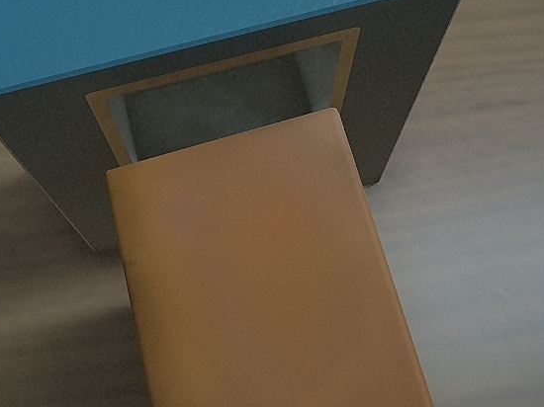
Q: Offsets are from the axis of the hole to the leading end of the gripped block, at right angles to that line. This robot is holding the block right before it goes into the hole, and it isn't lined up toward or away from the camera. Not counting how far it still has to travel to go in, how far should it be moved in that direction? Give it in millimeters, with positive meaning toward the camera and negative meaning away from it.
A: -2.7 mm
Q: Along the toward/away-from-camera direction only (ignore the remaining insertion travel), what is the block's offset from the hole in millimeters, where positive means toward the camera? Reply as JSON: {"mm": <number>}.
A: {"mm": 2.7}
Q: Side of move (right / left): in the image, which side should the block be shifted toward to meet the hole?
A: Right
